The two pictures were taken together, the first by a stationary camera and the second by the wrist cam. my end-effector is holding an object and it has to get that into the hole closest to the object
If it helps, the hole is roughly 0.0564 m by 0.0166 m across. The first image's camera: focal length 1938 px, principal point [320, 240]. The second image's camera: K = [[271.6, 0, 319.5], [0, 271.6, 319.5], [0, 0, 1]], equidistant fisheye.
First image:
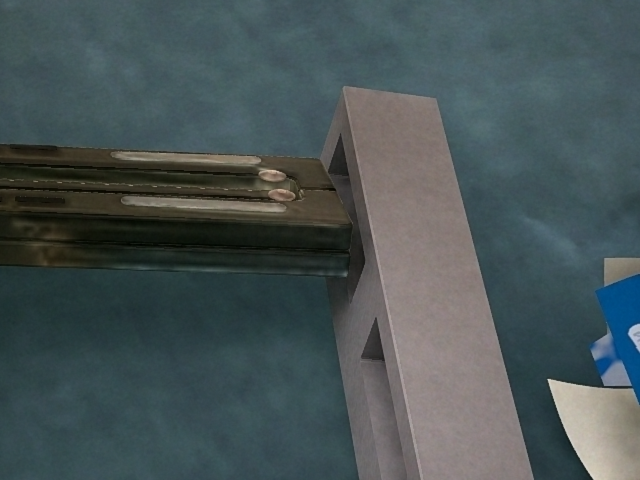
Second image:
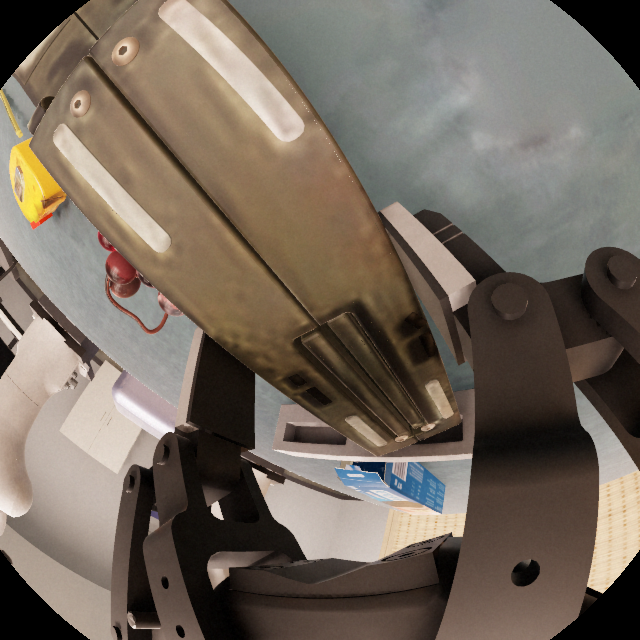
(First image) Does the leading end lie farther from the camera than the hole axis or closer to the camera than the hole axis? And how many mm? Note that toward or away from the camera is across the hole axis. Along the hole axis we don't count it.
0.3 mm closer

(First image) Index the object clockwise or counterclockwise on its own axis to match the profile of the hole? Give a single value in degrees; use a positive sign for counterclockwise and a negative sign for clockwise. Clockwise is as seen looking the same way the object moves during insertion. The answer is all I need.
-20.0

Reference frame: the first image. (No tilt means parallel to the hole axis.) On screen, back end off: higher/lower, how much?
Lower, 4.3°

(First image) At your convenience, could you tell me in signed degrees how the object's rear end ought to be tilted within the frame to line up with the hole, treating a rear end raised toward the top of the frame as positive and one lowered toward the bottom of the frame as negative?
+4.3°

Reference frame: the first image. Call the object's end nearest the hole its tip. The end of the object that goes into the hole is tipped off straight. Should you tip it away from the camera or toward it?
away

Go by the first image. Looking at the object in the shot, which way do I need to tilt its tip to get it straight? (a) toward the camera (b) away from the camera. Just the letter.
b
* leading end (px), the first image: [334, 215]
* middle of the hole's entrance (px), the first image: [345, 216]
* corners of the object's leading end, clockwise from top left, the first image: [321, 157], [355, 225], [349, 278], [316, 206]
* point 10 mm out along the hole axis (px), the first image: [311, 212]
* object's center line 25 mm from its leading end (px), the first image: [247, 212]
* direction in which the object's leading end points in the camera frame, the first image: [0.98, 0.04, 0.19]
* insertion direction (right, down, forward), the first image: [0.96, 0.11, 0.25]
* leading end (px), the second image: [415, 430]
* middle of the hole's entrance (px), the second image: [417, 431]
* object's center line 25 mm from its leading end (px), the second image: [404, 416]
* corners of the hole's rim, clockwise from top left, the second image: [376, 421], [462, 414], [462, 441], [374, 445]
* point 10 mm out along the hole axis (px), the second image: [413, 428]
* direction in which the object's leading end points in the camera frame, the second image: [0.52, 0.62, 0.59]
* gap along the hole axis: 3.1 mm
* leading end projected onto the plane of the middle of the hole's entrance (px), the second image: [417, 431]
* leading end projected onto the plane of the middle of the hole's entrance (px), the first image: [345, 216]
